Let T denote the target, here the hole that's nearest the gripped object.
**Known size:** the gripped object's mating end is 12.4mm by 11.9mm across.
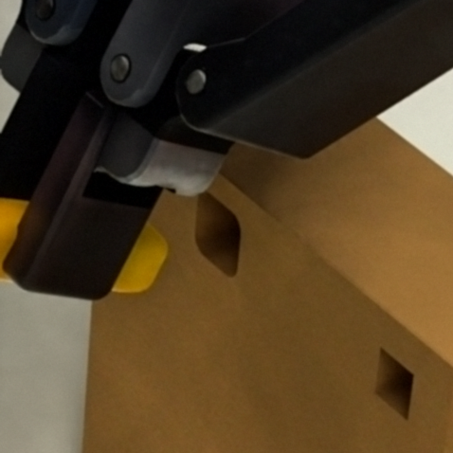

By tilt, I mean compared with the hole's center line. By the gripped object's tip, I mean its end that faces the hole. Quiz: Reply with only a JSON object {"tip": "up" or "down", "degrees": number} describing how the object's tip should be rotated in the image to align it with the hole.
{"tip": "up", "degrees": 16}

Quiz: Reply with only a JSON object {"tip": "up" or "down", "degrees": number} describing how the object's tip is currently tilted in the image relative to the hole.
{"tip": "down", "degrees": 16}

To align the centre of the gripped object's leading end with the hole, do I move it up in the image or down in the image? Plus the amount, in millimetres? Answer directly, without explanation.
0 mm

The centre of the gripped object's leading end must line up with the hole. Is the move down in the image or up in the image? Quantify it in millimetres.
0 mm

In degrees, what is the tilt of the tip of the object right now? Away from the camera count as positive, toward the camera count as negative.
+15°

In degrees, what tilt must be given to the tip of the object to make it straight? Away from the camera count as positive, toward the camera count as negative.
-15°

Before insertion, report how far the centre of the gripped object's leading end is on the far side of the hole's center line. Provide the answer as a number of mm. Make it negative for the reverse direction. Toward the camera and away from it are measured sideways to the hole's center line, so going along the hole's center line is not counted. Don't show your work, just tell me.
0

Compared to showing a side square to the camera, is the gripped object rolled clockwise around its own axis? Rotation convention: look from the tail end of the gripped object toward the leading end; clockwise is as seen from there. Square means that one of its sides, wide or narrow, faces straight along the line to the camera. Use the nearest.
Yes

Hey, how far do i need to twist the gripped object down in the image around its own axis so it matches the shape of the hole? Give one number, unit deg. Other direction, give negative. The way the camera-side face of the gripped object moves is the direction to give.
-6
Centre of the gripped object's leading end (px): [147, 254]
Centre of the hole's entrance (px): [217, 234]
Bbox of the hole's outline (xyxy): [194, 191, 240, 276]
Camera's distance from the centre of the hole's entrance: 58.6 cm
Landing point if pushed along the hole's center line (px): [217, 235]
